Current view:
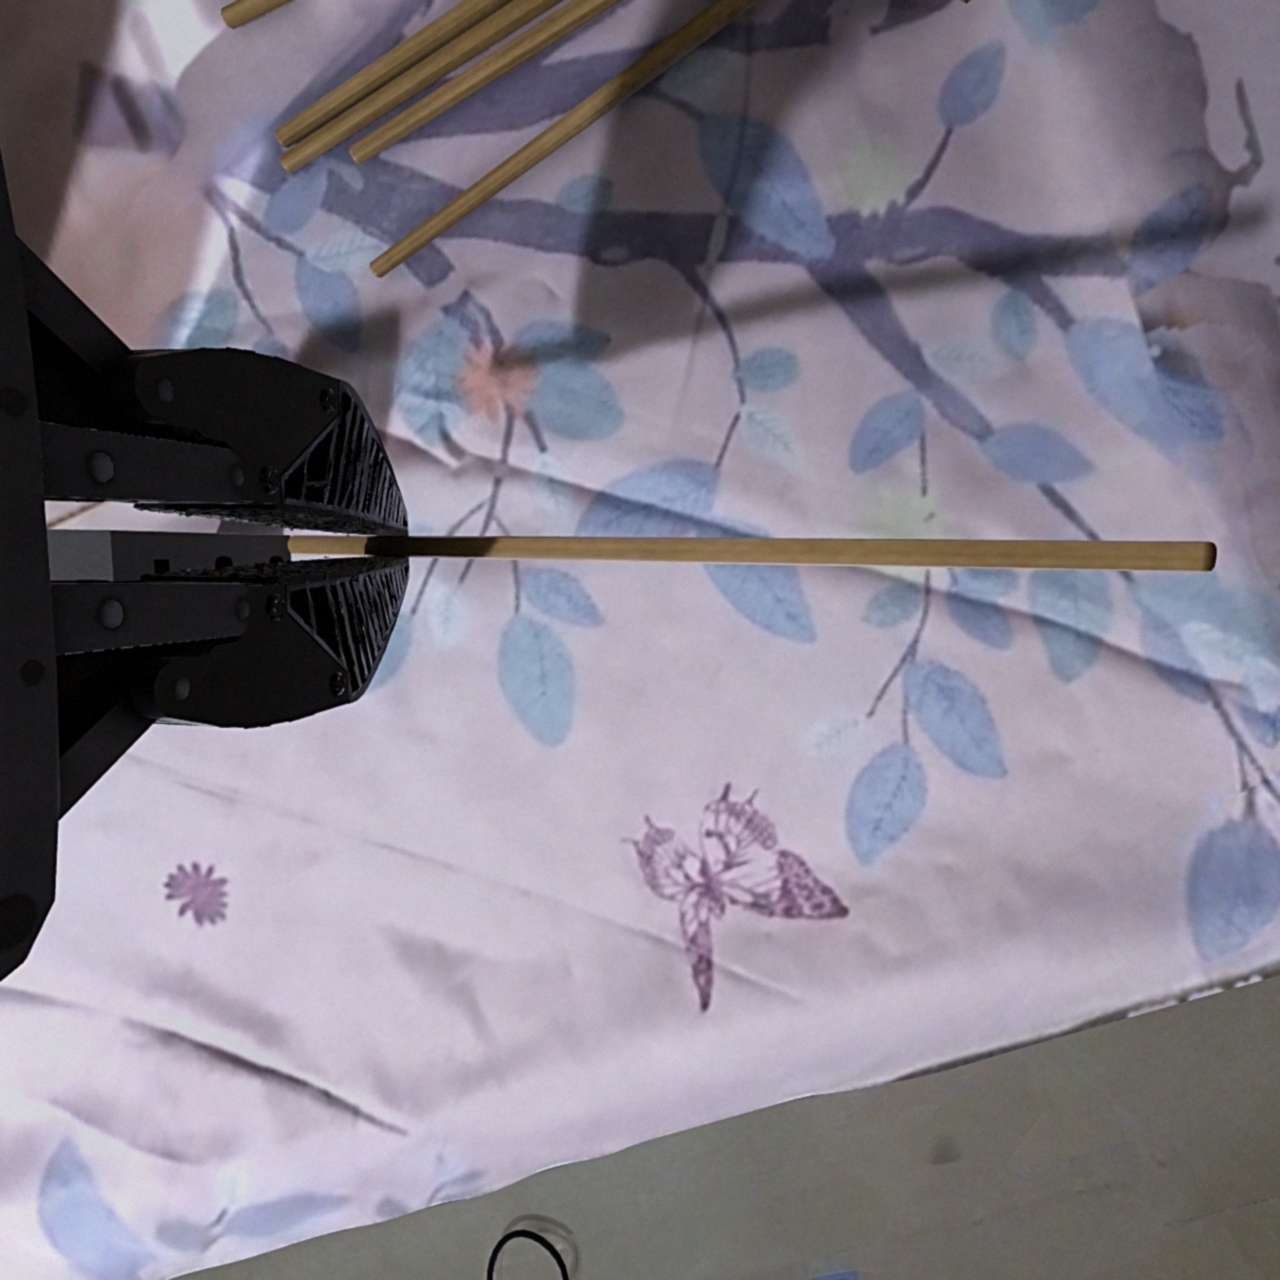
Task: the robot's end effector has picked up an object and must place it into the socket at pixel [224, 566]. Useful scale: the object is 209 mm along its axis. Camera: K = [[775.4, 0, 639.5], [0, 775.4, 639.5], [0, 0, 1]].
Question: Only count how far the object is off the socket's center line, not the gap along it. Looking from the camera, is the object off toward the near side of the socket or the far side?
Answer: Near side

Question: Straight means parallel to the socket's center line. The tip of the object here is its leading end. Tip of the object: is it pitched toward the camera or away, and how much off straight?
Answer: Toward, 3°

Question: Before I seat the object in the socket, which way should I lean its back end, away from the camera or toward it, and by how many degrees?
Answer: Toward the camera, by 3 degrees.

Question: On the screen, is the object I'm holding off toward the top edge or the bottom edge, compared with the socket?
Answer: top
